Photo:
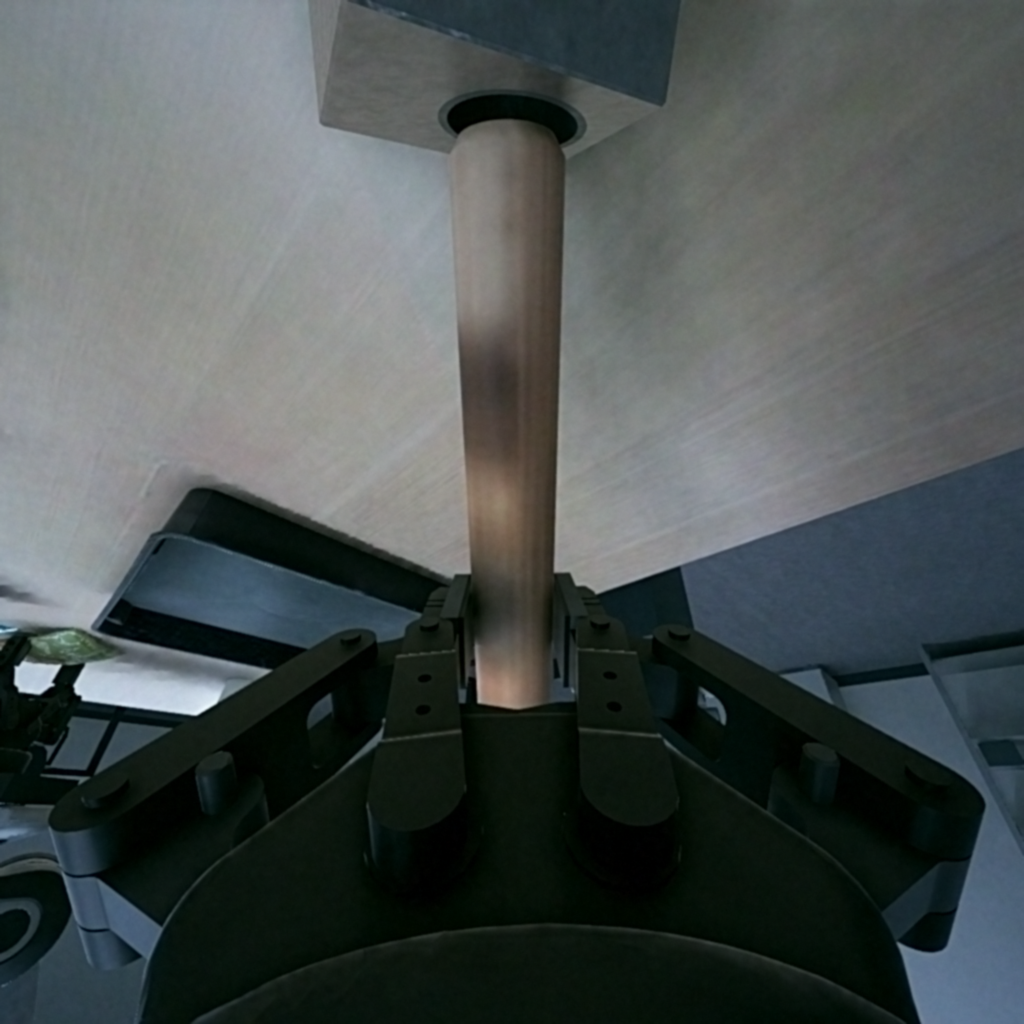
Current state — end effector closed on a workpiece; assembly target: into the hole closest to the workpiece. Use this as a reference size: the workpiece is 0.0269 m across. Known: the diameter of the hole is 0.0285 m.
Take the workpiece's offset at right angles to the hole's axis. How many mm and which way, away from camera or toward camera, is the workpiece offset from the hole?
3 mm away from the camera.
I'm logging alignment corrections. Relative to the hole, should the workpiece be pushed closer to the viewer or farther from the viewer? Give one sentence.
It should be pushed closer to the viewer.
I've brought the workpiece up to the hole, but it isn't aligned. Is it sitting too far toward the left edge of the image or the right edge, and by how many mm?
The left edge, 1 mm
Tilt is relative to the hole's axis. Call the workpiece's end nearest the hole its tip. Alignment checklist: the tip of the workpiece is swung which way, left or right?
left
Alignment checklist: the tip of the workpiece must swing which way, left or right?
right
